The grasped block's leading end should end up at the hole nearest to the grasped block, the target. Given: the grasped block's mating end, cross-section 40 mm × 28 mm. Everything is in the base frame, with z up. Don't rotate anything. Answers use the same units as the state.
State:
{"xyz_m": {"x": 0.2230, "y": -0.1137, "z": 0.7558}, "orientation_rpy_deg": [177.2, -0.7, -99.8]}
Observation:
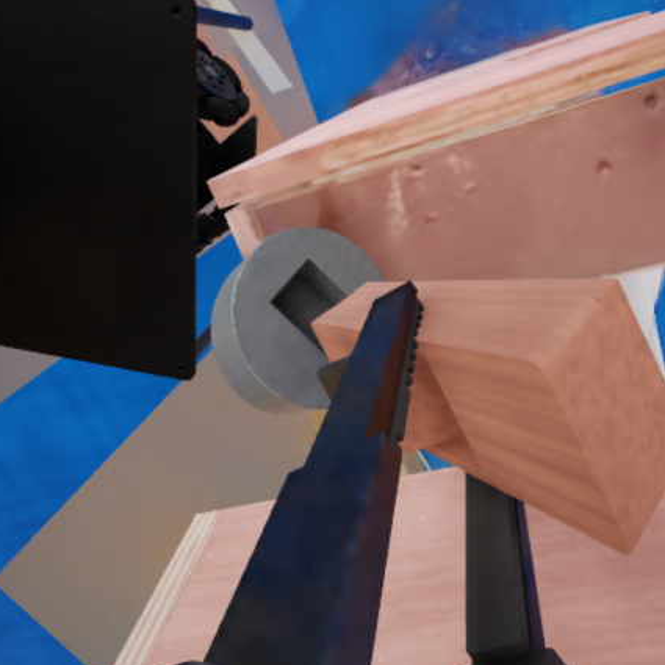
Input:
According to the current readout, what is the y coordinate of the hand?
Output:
-0.1137 m
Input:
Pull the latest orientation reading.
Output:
[177.2, -0.7, -99.8]
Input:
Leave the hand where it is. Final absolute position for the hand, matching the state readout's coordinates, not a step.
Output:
{"x": 0.2230, "y": -0.1137, "z": 0.7558}
